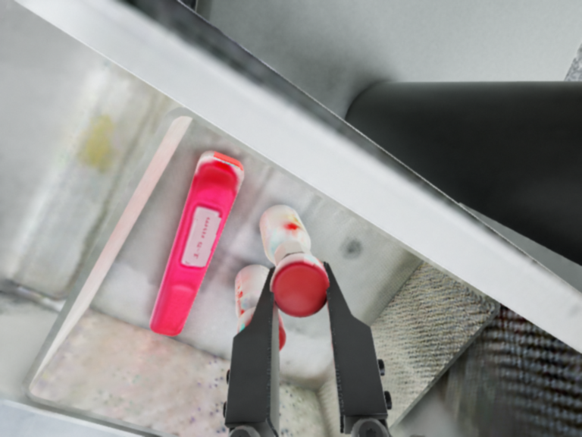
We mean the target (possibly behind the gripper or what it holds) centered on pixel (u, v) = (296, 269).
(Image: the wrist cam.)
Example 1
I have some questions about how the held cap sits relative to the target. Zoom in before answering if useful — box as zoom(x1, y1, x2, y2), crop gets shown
zoom(240, 220, 340, 320)
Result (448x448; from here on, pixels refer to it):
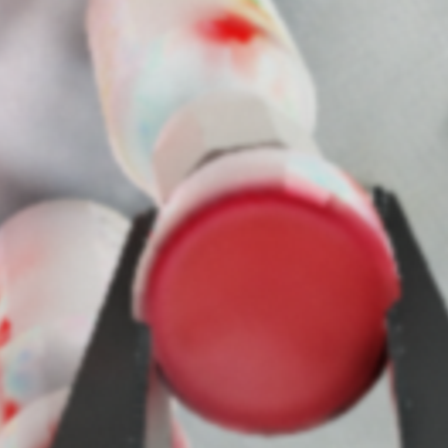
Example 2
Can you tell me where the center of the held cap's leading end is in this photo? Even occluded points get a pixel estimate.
[270, 267]
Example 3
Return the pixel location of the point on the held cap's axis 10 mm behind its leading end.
[267, 301]
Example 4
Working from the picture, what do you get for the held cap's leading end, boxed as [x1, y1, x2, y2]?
[148, 147, 393, 385]
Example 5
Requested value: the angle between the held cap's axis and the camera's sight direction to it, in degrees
17
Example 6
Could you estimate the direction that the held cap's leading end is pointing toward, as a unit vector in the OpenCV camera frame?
[0.05, -0.12, 0.99]
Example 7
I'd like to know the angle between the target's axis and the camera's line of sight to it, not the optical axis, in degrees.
32
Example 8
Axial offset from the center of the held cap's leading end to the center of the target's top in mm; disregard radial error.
8 mm
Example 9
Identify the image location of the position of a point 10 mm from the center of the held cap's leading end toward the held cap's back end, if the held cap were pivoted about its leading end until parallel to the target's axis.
[292, 328]
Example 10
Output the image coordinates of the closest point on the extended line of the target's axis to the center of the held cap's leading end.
[267, 265]
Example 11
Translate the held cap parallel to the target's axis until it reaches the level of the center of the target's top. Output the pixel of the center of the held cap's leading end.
[254, 223]
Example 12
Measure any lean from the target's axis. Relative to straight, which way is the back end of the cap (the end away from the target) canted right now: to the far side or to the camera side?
Camera side
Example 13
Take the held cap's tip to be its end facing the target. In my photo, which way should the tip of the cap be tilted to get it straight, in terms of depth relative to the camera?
Toward the camera
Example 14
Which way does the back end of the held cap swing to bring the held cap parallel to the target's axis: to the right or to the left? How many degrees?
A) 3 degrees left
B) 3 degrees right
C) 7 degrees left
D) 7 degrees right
D
